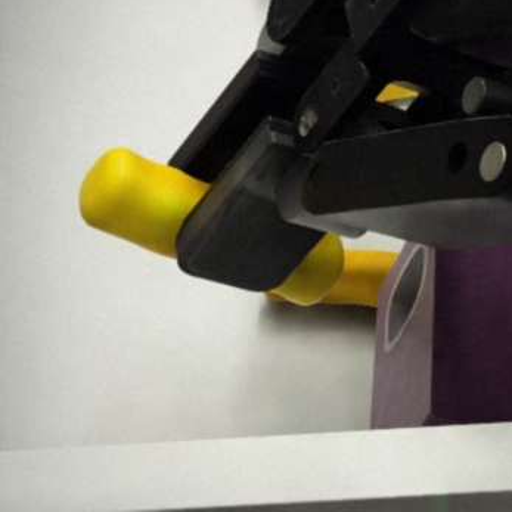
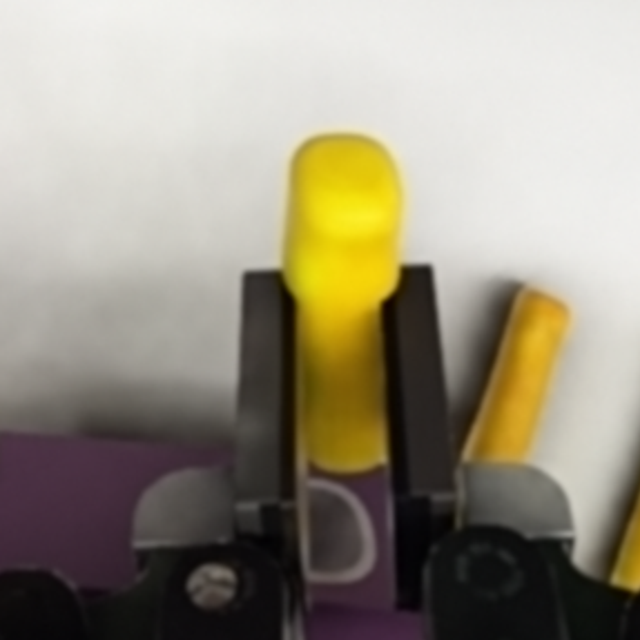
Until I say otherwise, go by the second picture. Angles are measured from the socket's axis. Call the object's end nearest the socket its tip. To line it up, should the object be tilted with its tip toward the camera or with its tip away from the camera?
Tilt it 18° with its tip toward the camera.
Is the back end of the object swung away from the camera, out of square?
No
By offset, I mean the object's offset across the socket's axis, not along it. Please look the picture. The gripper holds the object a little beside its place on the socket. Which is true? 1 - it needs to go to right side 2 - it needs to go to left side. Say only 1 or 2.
2
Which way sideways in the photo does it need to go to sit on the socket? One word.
left
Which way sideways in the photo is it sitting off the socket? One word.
right
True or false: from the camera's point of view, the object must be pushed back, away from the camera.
False
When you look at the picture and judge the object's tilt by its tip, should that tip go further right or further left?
The tip should go further left.
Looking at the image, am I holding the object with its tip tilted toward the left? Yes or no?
No
